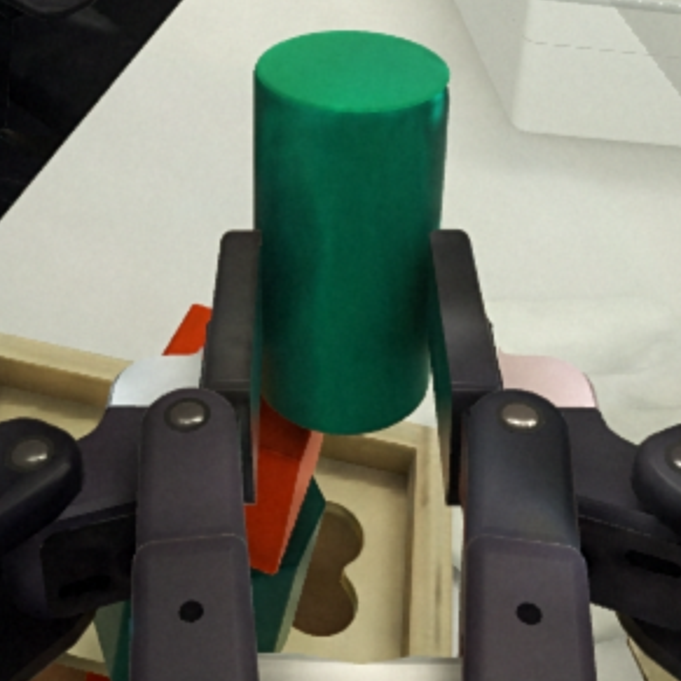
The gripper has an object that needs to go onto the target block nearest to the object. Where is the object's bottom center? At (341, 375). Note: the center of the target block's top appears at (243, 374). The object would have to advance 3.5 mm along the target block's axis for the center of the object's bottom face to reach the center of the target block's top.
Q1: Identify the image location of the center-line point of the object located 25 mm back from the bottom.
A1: (345, 255)
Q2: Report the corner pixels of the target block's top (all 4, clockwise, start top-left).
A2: (192, 298), (343, 348), (302, 463), (132, 402)
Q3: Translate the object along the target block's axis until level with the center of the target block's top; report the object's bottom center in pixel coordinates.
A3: (338, 390)
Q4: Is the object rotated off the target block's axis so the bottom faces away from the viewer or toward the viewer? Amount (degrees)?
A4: 3 degrees toward
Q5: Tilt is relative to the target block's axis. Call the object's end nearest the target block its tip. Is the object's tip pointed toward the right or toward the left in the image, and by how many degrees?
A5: Toward the right, 9°
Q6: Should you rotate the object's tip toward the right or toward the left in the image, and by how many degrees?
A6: Toward the left, 9°
